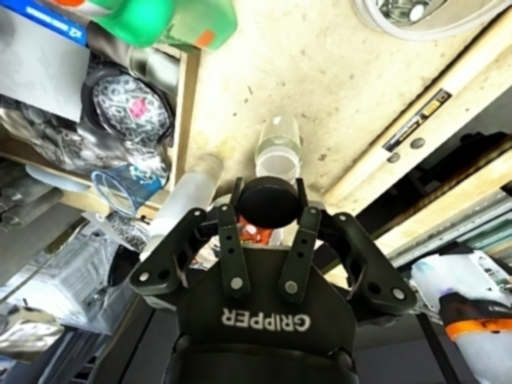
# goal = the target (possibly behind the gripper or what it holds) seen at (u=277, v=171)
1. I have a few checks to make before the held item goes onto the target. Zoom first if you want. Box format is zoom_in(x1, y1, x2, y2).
zoom_in(250, 110, 360, 220)
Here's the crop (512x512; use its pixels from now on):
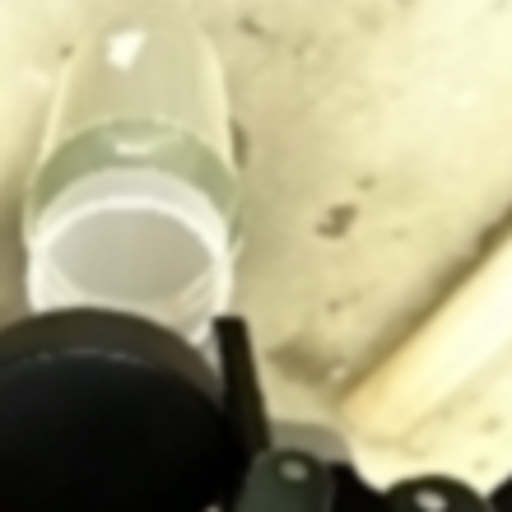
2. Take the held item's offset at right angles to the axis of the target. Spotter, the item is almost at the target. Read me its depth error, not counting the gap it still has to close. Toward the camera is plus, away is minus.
-10.4 mm
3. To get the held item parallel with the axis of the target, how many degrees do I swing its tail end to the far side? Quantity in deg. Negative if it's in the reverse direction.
1
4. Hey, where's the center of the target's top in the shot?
x=127, y=286
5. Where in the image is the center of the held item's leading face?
x=89, y=419
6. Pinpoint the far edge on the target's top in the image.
x=119, y=366
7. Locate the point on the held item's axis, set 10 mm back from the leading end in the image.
x=85, y=458
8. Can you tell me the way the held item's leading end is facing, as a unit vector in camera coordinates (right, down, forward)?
[0.11, -0.63, 0.77]
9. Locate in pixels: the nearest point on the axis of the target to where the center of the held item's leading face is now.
x=121, y=378
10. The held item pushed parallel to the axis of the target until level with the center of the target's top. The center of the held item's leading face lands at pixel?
x=98, y=327
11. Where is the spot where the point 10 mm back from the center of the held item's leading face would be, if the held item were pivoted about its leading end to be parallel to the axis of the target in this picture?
x=85, y=458
